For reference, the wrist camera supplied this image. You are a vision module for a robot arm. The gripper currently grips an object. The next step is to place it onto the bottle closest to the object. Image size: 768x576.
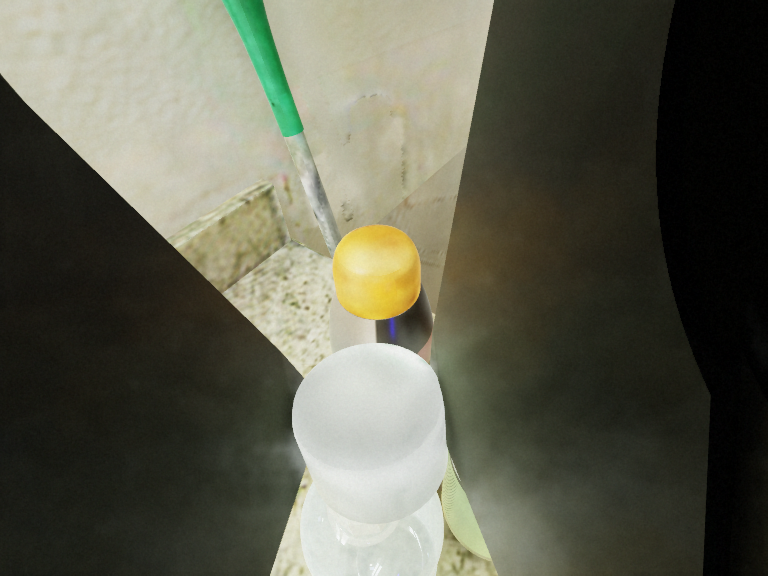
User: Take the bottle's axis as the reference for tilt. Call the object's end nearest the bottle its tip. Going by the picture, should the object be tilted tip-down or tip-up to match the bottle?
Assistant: tip-up

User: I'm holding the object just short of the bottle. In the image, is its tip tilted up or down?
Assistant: Down

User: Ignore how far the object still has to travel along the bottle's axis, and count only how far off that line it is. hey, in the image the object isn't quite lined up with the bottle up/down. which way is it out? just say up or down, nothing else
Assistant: down

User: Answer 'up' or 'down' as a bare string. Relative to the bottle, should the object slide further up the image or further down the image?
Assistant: up

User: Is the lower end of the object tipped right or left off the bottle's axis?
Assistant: right

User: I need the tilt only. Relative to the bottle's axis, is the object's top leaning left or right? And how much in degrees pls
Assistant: left, 3°

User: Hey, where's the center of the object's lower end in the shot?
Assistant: (379, 451)

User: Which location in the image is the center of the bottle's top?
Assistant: (359, 486)

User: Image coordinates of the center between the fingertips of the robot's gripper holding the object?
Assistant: (366, 393)

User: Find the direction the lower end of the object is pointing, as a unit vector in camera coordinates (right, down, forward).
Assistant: [0.12, 0.78, 0.61]

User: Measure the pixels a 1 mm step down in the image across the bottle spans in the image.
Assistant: 3.2

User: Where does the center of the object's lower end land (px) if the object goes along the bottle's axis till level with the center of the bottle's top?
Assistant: (392, 515)

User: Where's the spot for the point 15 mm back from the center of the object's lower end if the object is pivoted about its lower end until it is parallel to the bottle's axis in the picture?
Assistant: (372, 421)

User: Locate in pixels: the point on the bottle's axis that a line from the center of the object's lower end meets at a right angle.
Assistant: (331, 413)
